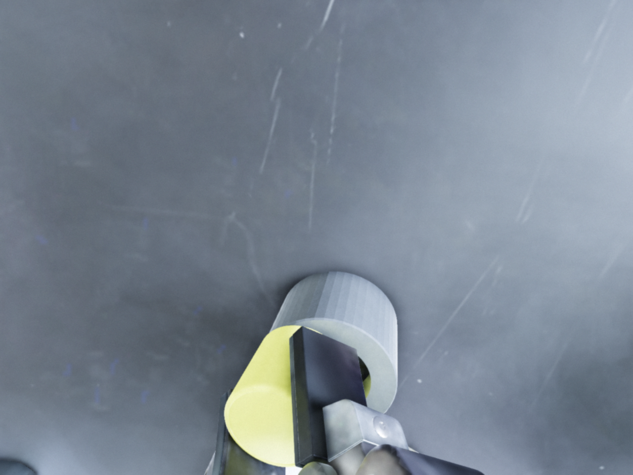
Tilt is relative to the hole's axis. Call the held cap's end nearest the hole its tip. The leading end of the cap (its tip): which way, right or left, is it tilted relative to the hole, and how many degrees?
Right, 4°
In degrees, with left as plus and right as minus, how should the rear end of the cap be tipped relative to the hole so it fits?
-4°
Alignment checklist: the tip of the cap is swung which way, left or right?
right
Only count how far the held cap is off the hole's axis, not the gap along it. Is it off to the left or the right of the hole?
left
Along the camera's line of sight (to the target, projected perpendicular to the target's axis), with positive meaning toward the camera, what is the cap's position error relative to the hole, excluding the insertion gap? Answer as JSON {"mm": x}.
{"mm": 5.1}
